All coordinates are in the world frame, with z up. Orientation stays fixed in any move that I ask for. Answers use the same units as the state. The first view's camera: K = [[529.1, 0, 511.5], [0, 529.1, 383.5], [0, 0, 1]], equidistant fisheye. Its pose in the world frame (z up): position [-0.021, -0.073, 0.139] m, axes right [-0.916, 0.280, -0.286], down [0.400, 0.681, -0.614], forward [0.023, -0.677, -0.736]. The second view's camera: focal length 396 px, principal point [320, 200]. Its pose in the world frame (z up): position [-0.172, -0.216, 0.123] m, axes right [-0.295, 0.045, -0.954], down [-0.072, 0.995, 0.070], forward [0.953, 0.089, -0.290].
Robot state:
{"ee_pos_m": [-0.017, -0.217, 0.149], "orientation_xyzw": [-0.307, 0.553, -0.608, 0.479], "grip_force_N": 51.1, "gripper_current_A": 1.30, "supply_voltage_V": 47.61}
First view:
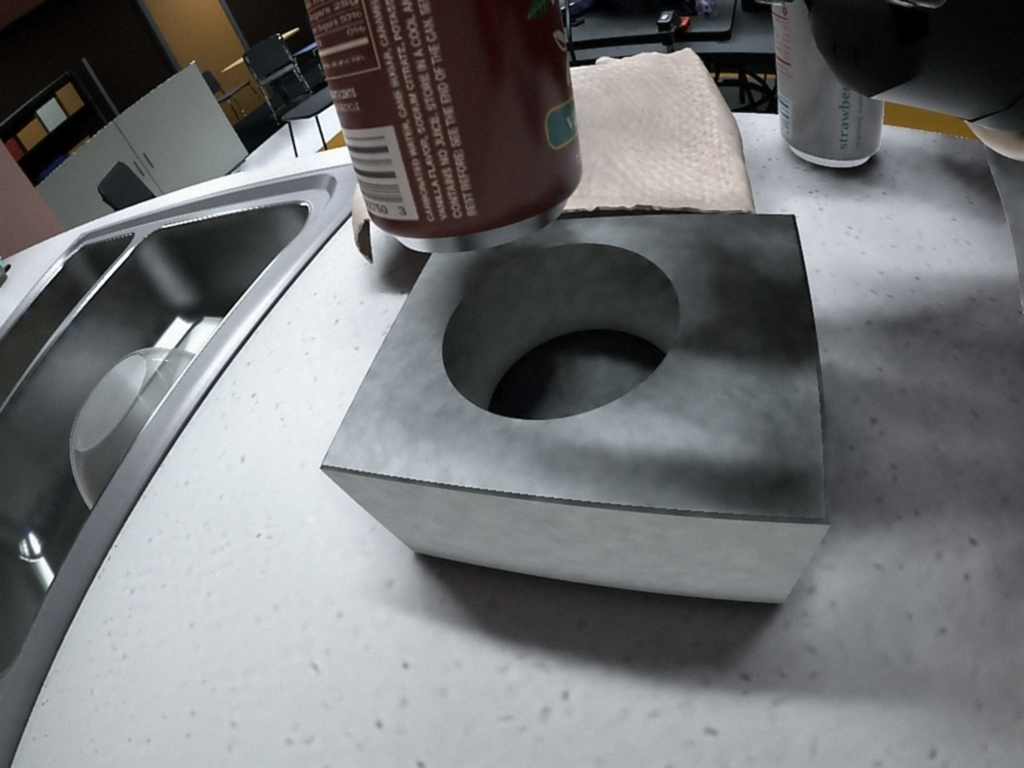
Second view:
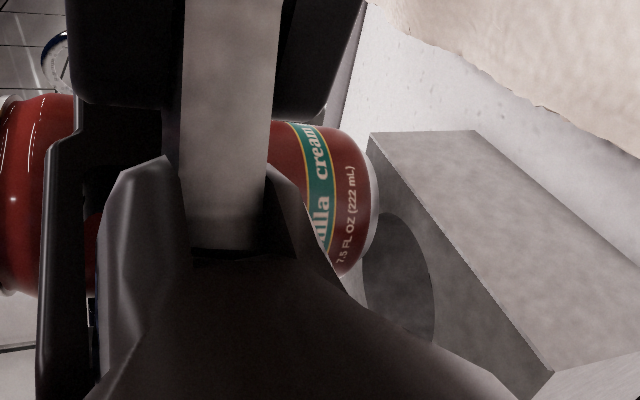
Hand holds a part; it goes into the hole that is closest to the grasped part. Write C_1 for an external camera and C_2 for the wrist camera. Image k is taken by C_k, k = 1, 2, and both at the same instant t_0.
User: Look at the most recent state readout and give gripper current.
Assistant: 1.30 A
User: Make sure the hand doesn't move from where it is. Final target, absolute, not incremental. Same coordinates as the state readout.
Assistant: [-0.017, -0.217, 0.149]
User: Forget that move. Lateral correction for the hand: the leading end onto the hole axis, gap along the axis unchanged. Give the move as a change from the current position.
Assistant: [-0.006, 0.033, 0.000]
